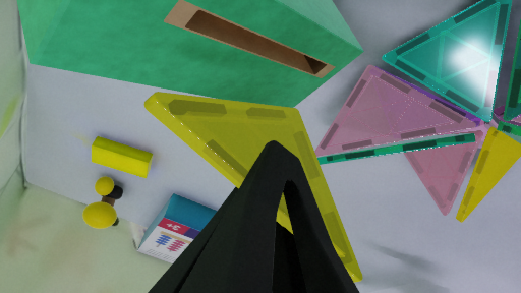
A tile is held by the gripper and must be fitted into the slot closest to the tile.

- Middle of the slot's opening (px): (270, 49)
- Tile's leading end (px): (237, 104)
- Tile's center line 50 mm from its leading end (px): (286, 248)
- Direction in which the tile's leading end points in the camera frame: [-0.32, -0.92, 0.22]
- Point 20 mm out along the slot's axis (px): (293, 94)
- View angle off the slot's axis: 57°
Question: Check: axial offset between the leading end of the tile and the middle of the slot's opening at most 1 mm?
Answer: No
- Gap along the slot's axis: 15.3 mm
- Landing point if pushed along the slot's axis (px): (221, 69)
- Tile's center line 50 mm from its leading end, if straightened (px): (298, 243)
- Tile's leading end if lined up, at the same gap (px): (287, 83)
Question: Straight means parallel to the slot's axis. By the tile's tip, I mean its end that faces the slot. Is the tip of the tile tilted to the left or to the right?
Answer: The tip is tilted to the right.
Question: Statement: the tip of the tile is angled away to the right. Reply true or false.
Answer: true
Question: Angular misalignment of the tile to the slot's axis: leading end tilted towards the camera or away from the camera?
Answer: Towards
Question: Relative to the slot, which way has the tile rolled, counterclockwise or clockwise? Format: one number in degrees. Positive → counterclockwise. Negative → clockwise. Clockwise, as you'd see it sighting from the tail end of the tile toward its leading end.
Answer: 0
